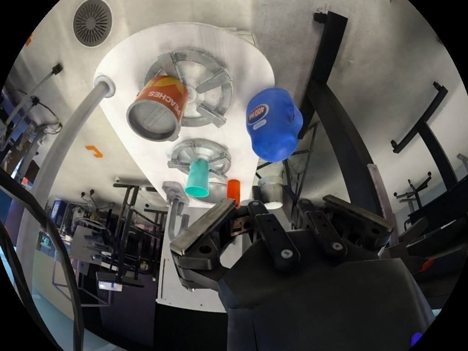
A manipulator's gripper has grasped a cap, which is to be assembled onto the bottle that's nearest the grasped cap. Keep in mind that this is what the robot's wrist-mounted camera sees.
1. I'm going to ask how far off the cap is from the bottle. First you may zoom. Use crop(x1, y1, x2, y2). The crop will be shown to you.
crop(230, 120, 330, 220)
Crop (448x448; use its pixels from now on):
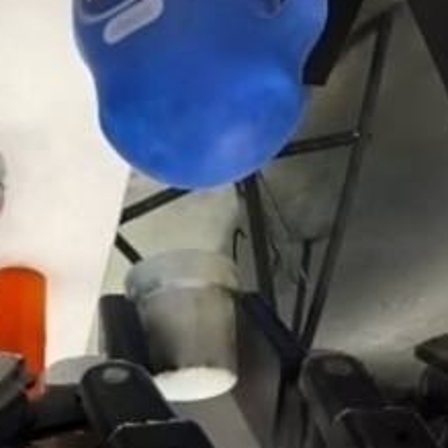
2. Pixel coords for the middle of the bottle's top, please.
(219, 169)
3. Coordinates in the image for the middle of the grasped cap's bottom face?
(181, 277)
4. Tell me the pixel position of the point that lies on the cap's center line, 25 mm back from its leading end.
(190, 386)
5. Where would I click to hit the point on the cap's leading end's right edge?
(238, 270)
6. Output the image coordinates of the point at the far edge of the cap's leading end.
(185, 303)
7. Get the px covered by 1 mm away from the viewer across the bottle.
2.4
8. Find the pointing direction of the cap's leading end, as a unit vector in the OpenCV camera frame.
[0.01, -0.86, 0.51]
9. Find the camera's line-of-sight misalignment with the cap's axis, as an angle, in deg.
62°
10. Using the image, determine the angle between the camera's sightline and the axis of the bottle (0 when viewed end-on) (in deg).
54°
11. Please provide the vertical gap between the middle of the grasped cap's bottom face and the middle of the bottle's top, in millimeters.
30.9 mm
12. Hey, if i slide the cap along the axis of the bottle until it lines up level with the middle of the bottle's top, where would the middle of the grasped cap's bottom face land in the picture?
(170, 163)
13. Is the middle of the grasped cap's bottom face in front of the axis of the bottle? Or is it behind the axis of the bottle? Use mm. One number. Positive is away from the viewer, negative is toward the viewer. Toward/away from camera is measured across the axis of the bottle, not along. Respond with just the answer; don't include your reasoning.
-4.9
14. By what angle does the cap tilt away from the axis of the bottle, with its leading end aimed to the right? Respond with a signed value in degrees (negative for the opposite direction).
-1
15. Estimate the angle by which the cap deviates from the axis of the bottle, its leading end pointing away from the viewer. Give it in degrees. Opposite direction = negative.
-1
